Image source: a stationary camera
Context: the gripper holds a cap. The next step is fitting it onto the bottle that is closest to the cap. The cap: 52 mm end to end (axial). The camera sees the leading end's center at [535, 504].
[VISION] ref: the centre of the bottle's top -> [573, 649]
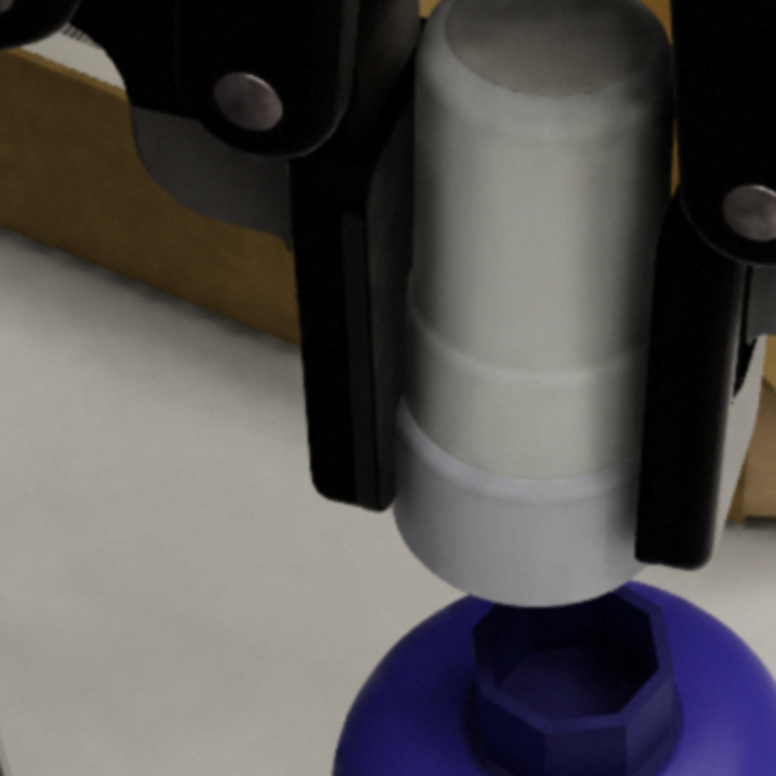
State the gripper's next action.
Swing the cap's tail end 4° closer to the camera, pivoting on its leading end. Move the cap 3.4 mm right and 1.5 mm closer to the camera. Then guide it straight on.
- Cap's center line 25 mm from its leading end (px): [540, 297]
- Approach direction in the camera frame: [-0.12, 0.59, 0.80]
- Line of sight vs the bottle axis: 35°
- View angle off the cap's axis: 43°
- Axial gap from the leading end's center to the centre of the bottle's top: 20.6 mm
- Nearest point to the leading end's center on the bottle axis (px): [573, 516]
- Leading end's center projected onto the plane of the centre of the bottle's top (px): [537, 637]
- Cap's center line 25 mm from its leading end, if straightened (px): [531, 312]
